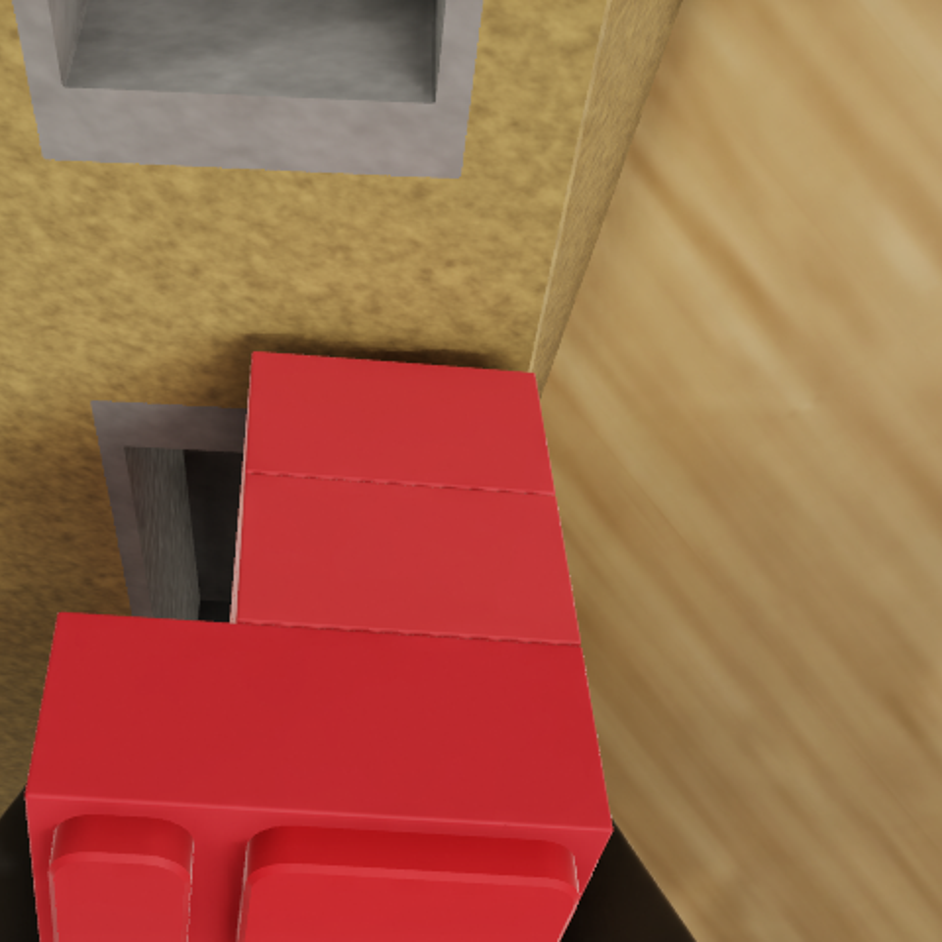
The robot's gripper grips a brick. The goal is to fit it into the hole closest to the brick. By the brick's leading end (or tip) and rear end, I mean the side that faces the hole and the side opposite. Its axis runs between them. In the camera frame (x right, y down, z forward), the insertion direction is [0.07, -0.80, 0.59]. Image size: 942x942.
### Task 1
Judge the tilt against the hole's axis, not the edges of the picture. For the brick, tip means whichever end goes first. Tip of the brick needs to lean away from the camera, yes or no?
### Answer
No
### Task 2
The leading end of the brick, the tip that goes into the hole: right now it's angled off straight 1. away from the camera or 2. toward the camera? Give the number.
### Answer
1
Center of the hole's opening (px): [267, 642]
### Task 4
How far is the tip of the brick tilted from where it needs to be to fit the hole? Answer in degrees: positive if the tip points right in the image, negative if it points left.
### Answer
-3°
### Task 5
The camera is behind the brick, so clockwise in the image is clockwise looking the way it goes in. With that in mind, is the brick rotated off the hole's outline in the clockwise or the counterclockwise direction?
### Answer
It's rotated off in the clockwise direction.
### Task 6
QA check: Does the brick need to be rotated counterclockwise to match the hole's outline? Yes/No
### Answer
Yes
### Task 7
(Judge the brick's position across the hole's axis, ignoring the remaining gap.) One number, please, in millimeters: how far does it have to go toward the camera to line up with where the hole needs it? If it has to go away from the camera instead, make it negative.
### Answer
-15 mm
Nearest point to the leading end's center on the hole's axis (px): [260, 719]
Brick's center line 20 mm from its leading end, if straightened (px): [330, 924]
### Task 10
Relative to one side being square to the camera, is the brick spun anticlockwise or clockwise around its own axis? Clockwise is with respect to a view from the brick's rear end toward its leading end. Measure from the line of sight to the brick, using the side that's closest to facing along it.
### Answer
Clockwise
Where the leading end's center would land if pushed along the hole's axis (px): [350, 547]
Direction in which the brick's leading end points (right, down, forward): [0.01, -0.70, 0.71]
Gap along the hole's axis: 7 mm
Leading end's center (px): [346, 630]
